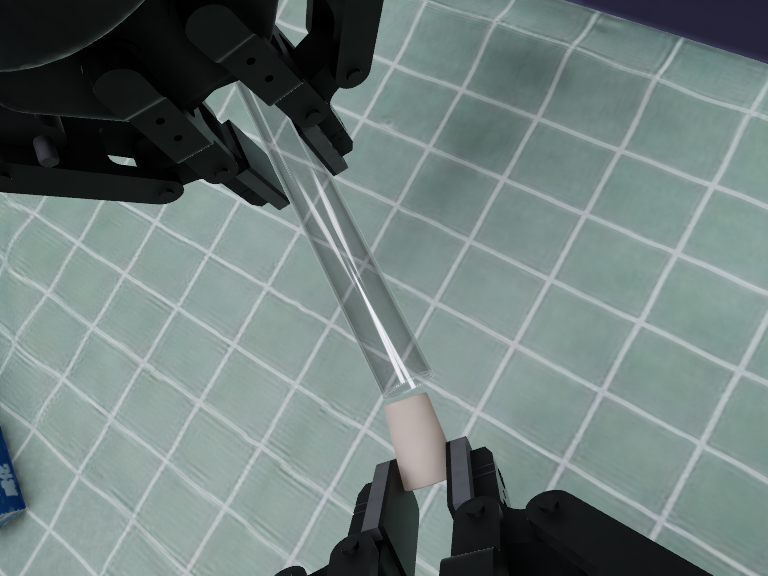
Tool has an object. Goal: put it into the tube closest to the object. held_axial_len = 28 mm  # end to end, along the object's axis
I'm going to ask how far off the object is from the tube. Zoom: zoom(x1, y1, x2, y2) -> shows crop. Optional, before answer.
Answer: zoom(340, 360, 500, 520)
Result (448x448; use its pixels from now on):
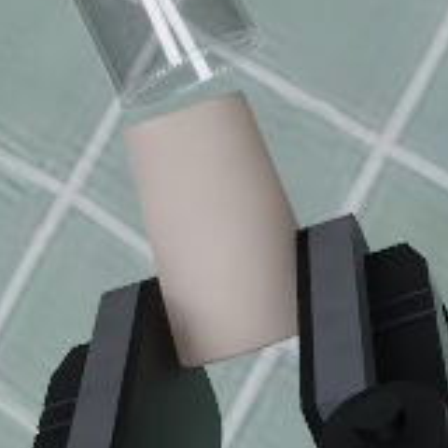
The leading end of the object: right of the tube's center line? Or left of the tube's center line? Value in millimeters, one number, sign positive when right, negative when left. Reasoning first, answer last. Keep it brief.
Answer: Leading end at (181, 109), tube at (194, 76)
Gap along the axis ≈ 3.2 mm
Pushed straight in, it lands at (170, 85)
Its miss has a component of 26.0 px left
Scale that way ≈ 8.29 px/mm
Offset = 26.0 / 8.29 = 3.1 mm
Answer: -3.1
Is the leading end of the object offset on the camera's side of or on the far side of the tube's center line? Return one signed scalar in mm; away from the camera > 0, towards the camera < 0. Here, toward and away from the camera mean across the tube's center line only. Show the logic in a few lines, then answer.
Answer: Leading end at (181, 109), tube at (194, 76)
Gap along the axis ≈ 3.2 mm
Pushed straight in, it lands at (170, 85)
Its miss has a component of 2.9 px towards the camera
Scale that way ≈ 1.43 px/mm
Offset = 2.9 / 1.43 = 2.0 mm
Answer: -2.0
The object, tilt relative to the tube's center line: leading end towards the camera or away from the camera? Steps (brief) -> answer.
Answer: If it were straight, the object would be seen about 81° from end-on
It's seen about 88° from end-on
Its tail end leans 88 - 81 = 7° away from the camera, so its leading end points towards the camera
Answer: towards
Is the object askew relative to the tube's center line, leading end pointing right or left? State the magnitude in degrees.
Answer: right, 8 degrees
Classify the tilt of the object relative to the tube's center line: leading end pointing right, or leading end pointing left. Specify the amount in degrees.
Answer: right, 8 degrees
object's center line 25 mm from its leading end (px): (250, 316)
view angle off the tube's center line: 80 degrees
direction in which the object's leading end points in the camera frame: [-0.31, -0.93, 0.21]
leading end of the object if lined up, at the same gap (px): (206, 99)
